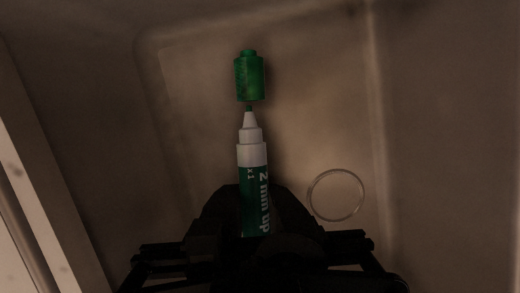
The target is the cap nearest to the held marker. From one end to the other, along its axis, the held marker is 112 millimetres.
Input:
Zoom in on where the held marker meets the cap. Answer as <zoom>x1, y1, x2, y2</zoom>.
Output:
<zoom>210, 80, 310, 180</zoom>
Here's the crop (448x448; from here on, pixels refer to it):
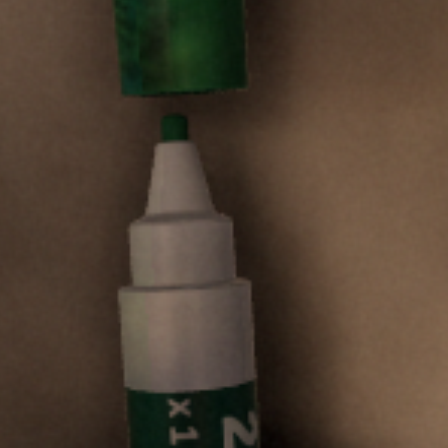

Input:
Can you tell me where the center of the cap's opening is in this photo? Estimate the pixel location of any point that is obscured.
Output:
(185, 93)

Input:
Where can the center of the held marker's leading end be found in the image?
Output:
(173, 114)

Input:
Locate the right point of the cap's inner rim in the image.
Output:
(238, 90)

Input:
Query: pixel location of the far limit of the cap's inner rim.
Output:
(185, 95)

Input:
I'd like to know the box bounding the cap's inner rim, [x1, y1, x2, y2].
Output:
[132, 90, 238, 97]

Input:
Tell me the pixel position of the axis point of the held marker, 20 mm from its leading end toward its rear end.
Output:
(183, 269)

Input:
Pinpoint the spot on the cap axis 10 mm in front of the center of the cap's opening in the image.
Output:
(190, 170)

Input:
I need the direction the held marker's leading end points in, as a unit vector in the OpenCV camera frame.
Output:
[-0.06, -1.00, -0.08]

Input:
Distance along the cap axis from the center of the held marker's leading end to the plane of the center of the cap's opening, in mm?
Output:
2.6 mm

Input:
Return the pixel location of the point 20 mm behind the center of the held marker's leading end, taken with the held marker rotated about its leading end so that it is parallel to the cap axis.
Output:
(184, 267)

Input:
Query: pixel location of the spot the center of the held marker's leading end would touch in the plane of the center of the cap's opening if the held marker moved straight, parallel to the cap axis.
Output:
(172, 94)

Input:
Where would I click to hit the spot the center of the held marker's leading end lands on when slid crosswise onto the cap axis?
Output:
(187, 114)
